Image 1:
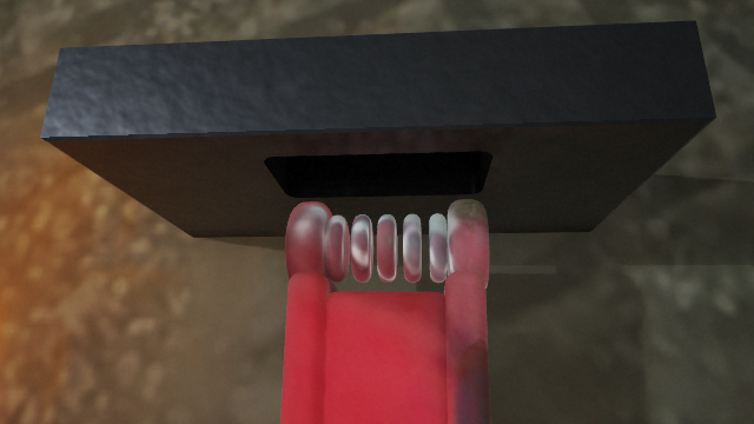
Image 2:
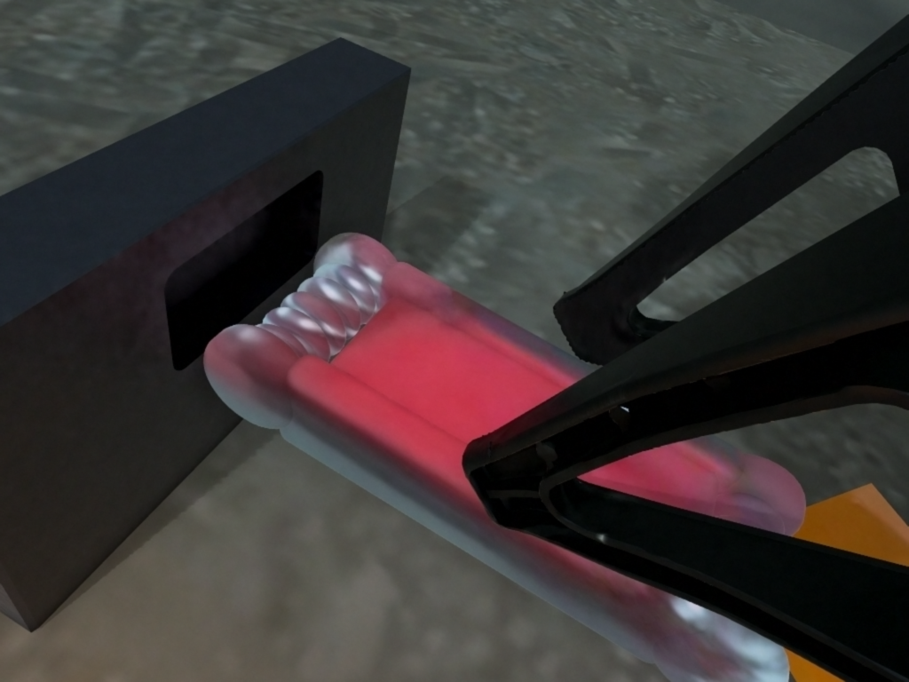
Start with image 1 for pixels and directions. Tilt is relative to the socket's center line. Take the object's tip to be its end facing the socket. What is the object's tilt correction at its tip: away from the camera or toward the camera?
The tip needs 3° away from the camera.

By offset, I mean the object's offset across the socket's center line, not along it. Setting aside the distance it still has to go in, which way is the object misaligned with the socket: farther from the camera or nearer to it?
Farther

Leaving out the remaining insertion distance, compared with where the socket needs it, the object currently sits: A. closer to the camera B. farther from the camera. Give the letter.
B

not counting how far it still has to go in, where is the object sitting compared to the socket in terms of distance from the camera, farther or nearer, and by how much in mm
farther, 8.1 mm

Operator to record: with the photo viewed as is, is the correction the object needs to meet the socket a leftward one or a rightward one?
Leftward
